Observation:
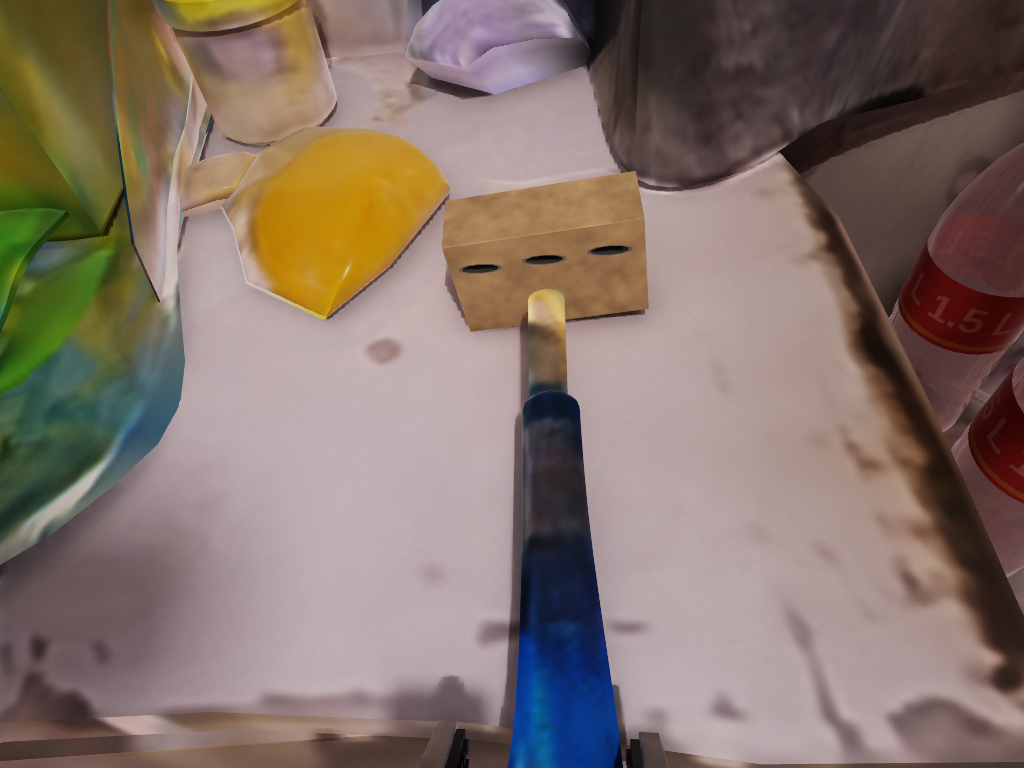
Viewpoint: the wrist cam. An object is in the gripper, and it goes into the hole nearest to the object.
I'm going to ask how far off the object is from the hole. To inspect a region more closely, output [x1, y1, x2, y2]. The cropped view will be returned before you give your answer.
[450, 220, 620, 390]
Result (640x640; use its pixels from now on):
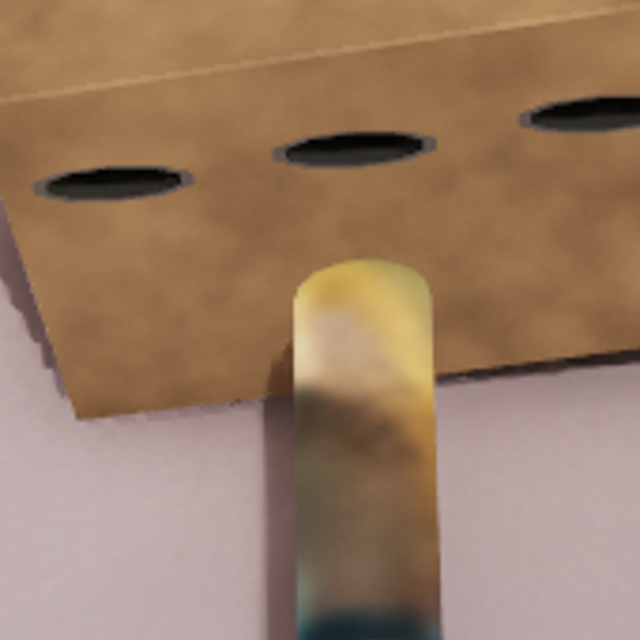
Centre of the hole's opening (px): (354, 149)
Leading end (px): (361, 260)
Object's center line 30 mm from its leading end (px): (367, 503)
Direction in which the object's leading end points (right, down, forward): [0.01, -0.80, 0.60]
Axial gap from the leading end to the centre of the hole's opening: 0.015 m
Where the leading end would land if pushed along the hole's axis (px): (356, 155)
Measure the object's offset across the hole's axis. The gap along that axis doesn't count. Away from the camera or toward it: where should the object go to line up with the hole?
Toward it
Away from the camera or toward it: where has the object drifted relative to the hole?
Away from it
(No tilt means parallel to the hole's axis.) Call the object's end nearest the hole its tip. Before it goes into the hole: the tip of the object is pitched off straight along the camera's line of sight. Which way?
Toward the lens
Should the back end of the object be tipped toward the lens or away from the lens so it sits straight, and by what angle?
Toward the lens, 2°
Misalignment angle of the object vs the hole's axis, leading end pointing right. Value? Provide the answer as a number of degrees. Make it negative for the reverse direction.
+1
